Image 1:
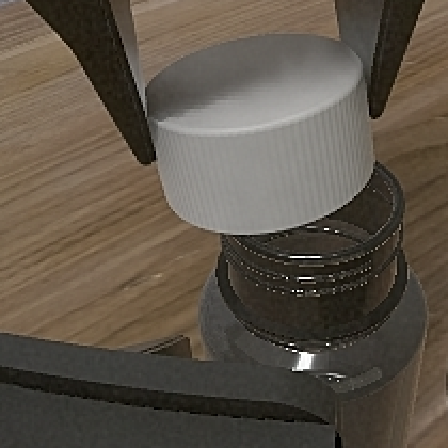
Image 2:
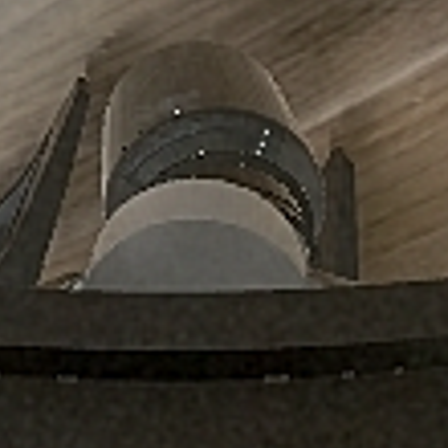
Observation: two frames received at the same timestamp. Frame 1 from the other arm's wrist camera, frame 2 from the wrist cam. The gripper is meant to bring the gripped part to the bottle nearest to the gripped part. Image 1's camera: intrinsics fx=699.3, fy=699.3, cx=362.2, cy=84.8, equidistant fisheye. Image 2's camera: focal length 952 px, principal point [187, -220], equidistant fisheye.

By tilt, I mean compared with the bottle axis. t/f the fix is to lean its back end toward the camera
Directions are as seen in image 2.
false
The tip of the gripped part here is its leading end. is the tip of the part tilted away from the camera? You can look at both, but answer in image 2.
yes
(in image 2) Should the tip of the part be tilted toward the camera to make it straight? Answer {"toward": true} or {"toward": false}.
{"toward": true}
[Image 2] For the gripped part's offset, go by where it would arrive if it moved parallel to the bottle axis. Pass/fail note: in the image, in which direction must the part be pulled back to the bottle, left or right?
Right
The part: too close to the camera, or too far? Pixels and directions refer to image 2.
Too close
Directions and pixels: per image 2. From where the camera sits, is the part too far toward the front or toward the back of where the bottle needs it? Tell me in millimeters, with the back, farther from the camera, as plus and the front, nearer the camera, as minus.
-5.2 mm
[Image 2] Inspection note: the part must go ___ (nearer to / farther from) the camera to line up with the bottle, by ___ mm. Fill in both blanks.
Farther from, 5.2 mm
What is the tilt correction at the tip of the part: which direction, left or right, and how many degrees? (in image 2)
Left, 5.4°
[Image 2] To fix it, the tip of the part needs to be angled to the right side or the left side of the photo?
It needs to be angled to the left side.
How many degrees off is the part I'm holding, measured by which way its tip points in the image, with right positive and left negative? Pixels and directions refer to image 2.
5.4°
